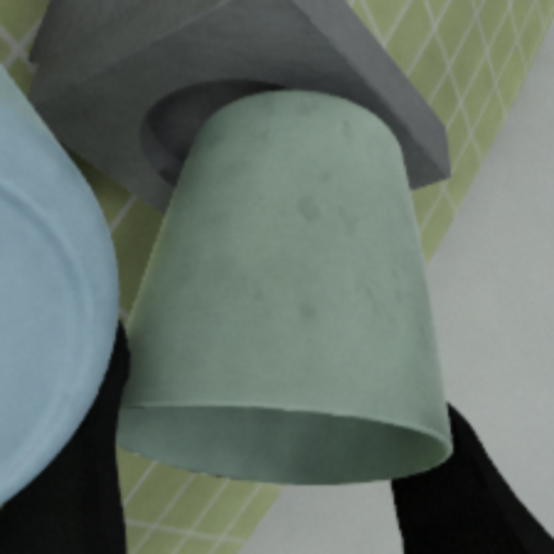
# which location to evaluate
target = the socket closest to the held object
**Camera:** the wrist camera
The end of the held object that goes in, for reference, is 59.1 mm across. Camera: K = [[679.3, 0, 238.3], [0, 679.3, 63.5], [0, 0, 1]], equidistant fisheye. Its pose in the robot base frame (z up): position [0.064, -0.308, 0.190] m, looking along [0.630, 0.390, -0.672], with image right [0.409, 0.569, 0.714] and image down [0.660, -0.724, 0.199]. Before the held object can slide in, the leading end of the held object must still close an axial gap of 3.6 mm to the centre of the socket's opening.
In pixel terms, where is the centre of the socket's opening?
(245, 152)

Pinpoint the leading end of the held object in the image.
(296, 152)

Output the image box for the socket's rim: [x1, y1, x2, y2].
[139, 79, 353, 209]

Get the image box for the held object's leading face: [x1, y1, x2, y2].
[199, 85, 395, 206]

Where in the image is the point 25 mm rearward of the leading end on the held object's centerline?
(291, 230)

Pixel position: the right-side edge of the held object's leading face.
(393, 160)

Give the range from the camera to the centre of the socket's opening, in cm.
19.5 cm

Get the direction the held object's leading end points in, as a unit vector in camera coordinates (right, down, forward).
[0.11, -0.71, 0.70]

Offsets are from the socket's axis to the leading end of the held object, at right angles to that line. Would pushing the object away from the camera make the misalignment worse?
No

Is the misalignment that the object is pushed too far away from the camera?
No

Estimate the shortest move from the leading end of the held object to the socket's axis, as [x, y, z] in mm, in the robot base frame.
[0.0, -8.5, -13.4]

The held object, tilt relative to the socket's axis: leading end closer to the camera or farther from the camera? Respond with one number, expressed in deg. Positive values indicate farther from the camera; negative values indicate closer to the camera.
1

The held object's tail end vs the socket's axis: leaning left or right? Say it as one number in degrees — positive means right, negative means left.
0

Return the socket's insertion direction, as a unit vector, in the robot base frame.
[0.00, 0.84, -0.53]
